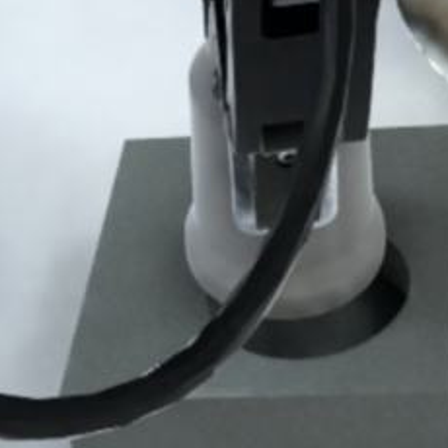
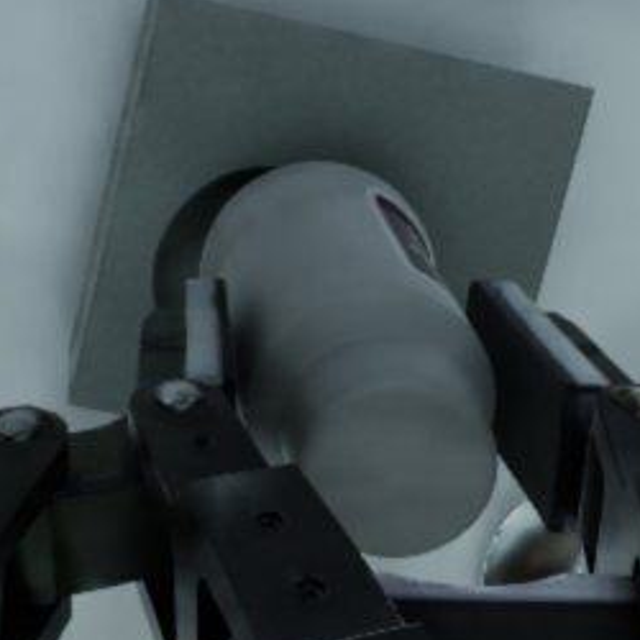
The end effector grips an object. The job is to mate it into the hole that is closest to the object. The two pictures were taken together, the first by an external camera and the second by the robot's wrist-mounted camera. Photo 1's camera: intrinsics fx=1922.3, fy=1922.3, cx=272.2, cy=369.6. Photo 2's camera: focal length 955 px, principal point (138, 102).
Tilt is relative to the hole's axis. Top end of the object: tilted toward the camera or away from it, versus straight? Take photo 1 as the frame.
Toward

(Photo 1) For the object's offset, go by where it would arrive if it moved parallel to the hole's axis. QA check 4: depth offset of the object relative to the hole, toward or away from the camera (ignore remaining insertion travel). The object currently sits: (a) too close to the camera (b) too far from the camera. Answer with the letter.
b

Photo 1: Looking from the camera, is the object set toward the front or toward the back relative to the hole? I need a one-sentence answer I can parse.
It is set toward the back.

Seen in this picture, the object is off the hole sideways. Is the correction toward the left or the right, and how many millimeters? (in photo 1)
Toward the right, 3 mm

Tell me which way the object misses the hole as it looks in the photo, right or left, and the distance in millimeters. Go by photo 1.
Left, 3 millimeters

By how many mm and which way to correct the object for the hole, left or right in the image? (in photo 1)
3 mm right

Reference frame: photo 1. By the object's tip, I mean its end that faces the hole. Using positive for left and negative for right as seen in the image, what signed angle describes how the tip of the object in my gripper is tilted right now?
5°

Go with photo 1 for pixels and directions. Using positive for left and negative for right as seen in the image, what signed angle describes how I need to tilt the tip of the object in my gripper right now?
-5°
